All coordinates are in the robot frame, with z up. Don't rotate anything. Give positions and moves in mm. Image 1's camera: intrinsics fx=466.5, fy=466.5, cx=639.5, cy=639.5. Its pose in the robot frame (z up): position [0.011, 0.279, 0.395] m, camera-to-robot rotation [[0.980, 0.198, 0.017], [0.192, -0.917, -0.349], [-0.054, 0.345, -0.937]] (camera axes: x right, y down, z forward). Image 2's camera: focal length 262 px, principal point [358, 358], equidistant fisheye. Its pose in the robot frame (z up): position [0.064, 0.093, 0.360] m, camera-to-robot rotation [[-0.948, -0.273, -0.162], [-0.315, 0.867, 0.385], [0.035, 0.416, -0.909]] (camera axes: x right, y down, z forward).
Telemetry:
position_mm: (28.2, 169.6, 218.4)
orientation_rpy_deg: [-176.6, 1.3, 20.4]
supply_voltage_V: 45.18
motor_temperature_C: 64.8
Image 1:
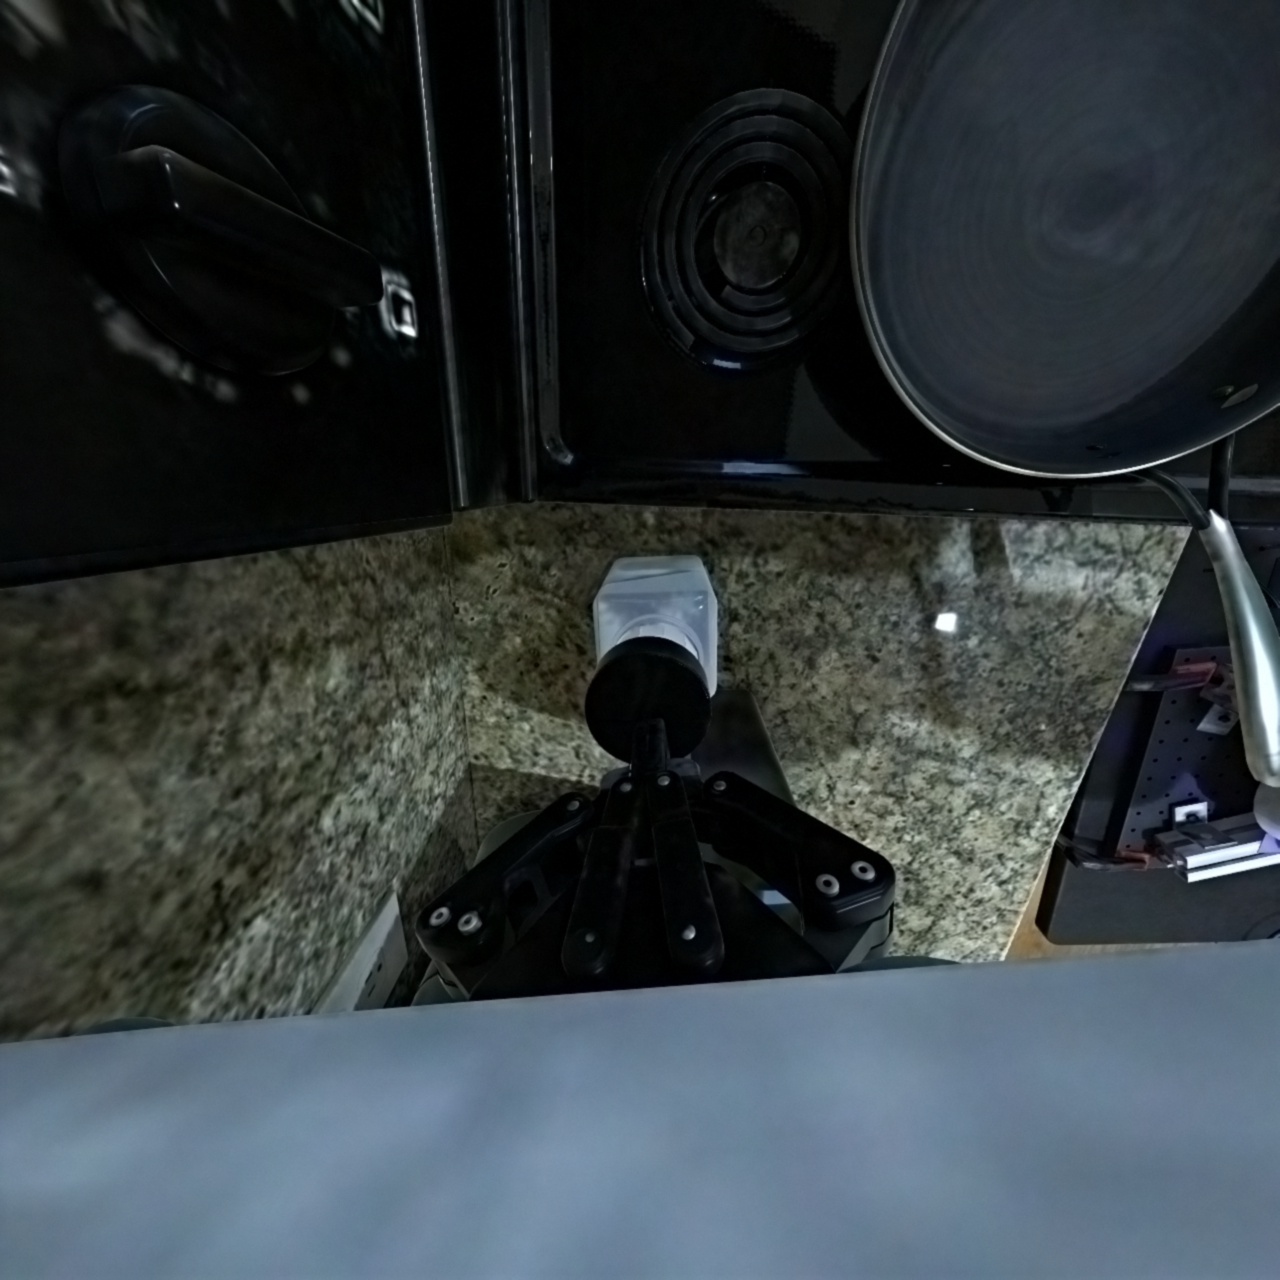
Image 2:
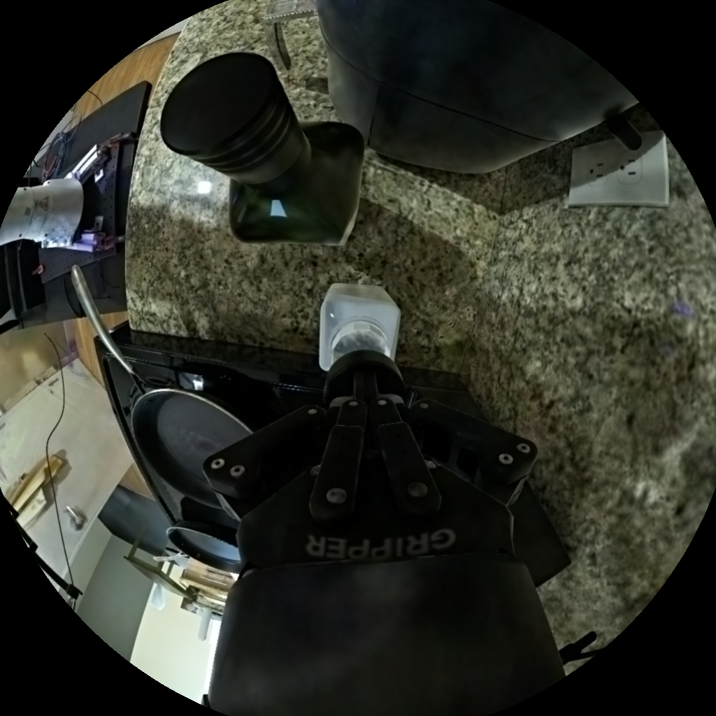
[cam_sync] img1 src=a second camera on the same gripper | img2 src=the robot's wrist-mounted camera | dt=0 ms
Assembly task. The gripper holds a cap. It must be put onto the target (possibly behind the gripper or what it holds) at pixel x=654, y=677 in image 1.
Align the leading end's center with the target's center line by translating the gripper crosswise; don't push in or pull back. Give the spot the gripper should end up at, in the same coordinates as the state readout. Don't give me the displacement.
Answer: (31.3, 162.8, 218.4)

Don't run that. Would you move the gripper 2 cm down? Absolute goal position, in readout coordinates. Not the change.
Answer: (28.2, 169.6, 198.4)
